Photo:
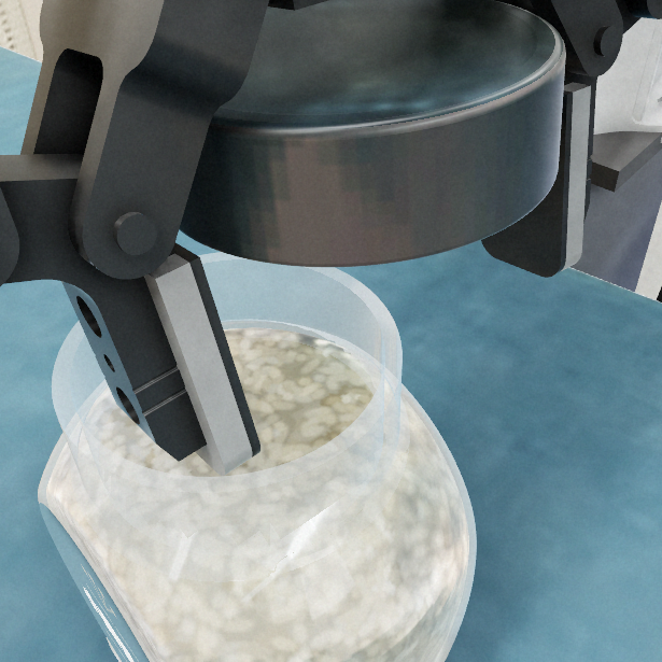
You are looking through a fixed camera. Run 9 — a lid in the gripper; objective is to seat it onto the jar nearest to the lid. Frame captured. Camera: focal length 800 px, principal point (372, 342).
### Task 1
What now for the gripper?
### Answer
Swing the lid's top 3° to the right and 6° nearer to the camera, pivoting on its lower end. Shift the lid 24 mm to the left and 13 mm nearer to the camera. Then guide it straight on.
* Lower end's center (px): (356, 165)
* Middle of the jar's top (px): (230, 352)
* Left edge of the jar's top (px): (52, 366)
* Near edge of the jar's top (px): (228, 493)
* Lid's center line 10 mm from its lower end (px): (351, 107)
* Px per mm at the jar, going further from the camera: 3.9
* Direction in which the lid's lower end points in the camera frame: [0.06, 0.80, 0.60]
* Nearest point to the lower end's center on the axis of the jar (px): (209, 218)
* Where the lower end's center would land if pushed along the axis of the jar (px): (357, 296)
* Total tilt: 7°
